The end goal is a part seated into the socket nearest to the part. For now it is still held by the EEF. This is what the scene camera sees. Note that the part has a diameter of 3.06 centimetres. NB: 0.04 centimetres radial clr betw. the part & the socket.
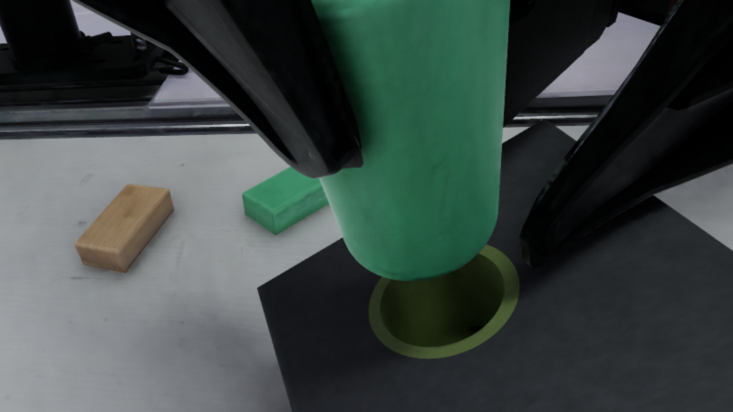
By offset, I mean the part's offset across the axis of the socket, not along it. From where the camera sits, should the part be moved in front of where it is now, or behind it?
behind
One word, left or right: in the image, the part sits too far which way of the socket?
right
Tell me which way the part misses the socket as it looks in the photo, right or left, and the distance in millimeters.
Right, 2.9 millimeters
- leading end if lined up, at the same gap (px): (393, 204)
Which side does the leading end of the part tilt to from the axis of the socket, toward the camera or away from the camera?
away
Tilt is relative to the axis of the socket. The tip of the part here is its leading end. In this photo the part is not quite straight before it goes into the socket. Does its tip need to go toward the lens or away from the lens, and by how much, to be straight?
Toward the lens, 16°
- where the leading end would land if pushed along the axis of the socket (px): (459, 312)
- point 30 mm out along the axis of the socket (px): (399, 216)
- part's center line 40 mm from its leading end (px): (389, 64)
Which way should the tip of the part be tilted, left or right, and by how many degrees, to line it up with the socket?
Right, 8 degrees
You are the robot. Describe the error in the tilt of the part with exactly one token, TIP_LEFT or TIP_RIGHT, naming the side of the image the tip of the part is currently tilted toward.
TIP_LEFT
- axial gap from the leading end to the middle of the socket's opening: 33.7 mm
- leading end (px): (416, 218)
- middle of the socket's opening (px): (438, 296)
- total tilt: 17°
